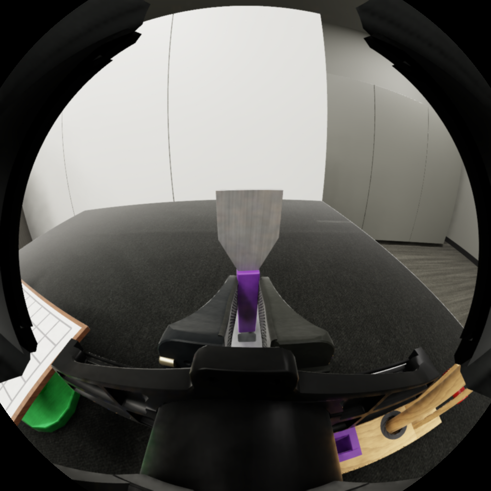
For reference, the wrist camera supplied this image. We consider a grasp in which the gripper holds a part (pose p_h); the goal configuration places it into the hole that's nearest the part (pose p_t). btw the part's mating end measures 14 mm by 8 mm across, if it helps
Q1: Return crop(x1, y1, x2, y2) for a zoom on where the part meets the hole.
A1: crop(190, 270, 290, 370)
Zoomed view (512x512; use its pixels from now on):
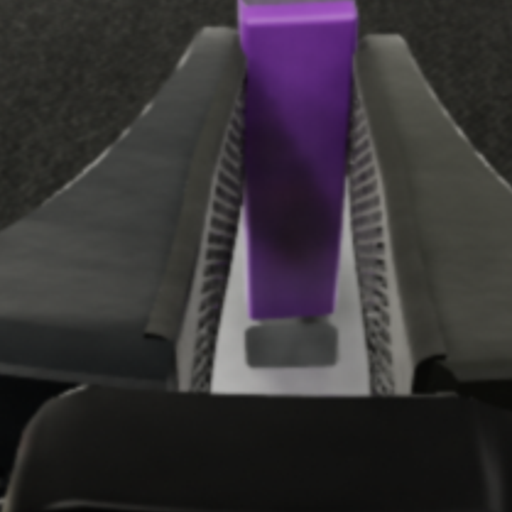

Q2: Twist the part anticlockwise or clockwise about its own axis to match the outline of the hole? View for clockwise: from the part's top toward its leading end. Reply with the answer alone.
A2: Clockwise

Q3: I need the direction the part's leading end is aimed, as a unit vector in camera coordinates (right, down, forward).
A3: [-0.01, 0.86, 0.51]

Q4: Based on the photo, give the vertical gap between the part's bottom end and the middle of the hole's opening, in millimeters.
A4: 2.1

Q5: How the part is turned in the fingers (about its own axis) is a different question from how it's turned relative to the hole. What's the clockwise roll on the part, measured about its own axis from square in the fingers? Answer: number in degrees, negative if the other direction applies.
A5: -7.1

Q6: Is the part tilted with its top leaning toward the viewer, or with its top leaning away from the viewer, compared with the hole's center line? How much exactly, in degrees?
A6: 3.9 degrees toward

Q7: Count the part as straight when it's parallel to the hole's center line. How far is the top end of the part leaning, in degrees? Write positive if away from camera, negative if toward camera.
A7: -3.9°

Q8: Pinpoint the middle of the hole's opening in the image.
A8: [291, 345]

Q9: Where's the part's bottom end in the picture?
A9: [289, 301]

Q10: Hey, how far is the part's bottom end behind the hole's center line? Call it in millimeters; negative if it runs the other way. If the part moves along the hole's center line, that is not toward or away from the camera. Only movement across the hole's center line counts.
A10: 7.6

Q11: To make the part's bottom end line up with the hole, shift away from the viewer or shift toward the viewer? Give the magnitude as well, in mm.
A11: 7.6 mm toward

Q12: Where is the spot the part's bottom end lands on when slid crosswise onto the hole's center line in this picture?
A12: [291, 338]

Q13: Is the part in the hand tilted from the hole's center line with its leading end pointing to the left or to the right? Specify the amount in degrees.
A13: 1.0 degrees left

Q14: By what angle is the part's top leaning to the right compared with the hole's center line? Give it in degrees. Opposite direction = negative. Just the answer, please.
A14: 1.0

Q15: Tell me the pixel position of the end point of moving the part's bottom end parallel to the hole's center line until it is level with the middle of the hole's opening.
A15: [289, 309]

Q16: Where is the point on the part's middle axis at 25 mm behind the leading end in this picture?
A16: [292, 201]

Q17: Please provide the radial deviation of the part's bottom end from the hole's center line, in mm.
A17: 7.7
